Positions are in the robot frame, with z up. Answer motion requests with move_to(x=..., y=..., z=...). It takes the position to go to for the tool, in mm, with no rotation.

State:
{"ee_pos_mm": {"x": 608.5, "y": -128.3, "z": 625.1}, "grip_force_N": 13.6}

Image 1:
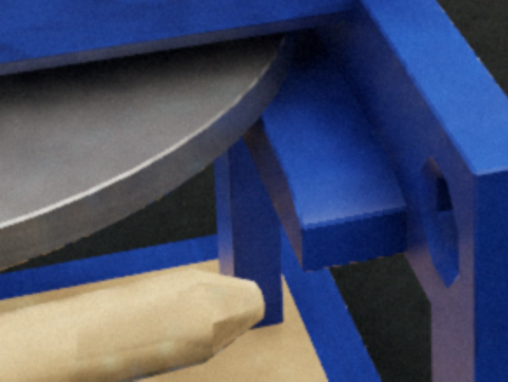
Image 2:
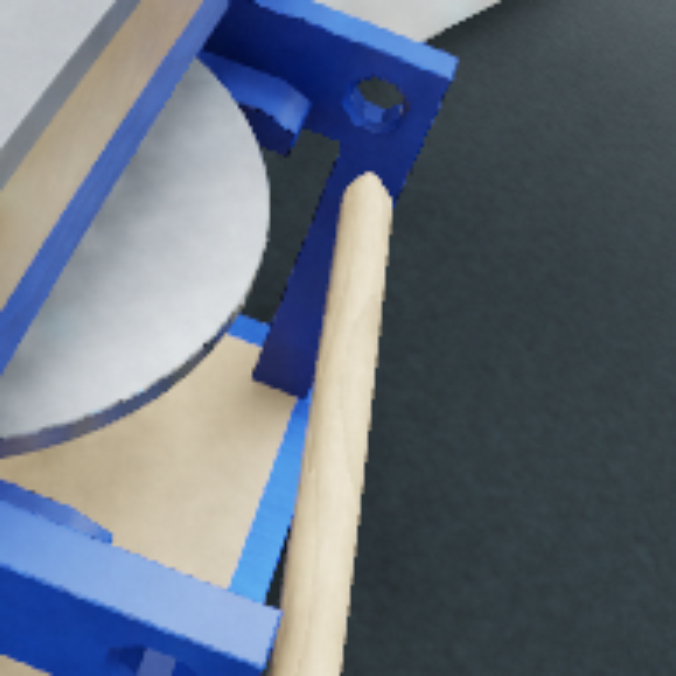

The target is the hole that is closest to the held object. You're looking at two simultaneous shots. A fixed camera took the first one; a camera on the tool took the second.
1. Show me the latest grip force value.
13.6 N
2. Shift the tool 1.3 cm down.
move_to(x=608.5, y=-128.3, z=612.1)
